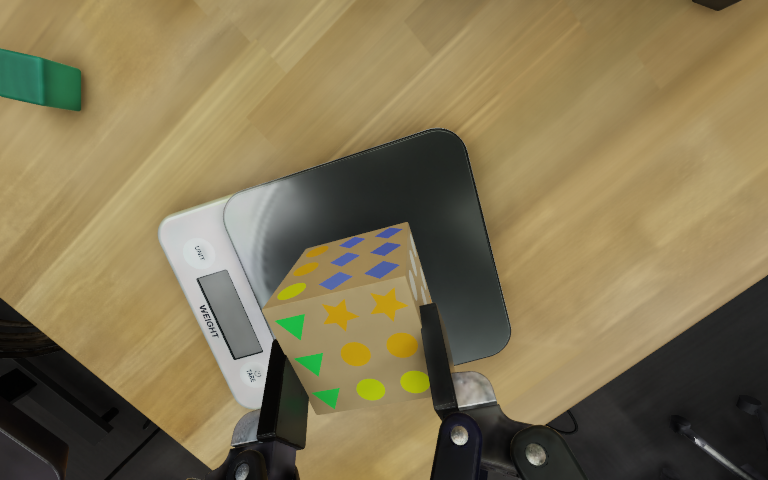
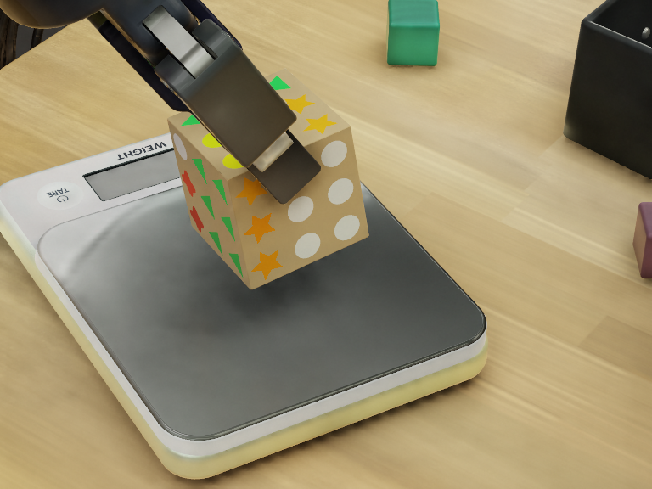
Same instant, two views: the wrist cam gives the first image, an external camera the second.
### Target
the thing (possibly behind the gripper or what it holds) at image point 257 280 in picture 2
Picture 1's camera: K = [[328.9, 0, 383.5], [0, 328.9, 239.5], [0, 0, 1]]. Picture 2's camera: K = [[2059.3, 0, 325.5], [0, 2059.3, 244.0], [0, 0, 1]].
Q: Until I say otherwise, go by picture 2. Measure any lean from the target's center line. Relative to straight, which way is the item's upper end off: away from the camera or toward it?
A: Its upper end is off away from the camera.
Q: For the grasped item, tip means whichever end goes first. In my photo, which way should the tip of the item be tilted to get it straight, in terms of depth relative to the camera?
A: Away from the camera
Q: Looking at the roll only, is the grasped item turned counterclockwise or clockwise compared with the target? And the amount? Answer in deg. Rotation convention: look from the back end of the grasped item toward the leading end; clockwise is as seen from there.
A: 0°
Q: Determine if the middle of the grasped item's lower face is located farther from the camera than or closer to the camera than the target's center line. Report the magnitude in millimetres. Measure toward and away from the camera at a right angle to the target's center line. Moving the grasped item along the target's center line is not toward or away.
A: 0.2 mm closer
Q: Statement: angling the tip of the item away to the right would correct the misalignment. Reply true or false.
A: false
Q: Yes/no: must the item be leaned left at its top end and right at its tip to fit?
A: no
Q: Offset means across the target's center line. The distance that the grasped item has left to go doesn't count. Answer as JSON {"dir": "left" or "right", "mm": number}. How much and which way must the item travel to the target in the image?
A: {"dir": "left", "mm": 8.7}
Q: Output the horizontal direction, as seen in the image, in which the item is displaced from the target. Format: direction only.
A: right
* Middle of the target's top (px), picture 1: (371, 278)
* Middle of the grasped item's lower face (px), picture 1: (372, 281)
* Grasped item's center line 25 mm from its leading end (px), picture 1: (366, 308)
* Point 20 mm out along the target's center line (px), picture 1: (369, 291)
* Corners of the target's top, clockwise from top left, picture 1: (211, 200), (460, 118), (517, 350), (301, 407)
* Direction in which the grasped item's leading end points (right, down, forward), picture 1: [0.08, -0.39, 0.92]
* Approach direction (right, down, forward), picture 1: [0.02, -0.23, 0.97]
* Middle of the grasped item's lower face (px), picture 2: (279, 231)
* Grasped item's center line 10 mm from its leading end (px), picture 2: (275, 212)
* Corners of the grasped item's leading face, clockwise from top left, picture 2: (191, 226), (305, 175), (369, 236), (251, 291)
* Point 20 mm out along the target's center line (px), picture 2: (258, 244)
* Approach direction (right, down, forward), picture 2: [-0.03, 0.78, 0.63]
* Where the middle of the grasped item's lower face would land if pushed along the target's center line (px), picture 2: (278, 281)
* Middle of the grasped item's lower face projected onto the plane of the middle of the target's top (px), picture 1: (374, 265)
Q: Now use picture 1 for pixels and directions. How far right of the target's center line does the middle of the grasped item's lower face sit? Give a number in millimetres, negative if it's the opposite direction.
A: +0.6
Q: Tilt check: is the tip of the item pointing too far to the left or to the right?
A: right
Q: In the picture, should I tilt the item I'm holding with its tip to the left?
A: Yes
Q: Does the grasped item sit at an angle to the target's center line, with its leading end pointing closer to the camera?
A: Yes
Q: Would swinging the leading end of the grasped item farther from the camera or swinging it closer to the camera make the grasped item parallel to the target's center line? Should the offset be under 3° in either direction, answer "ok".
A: Farther
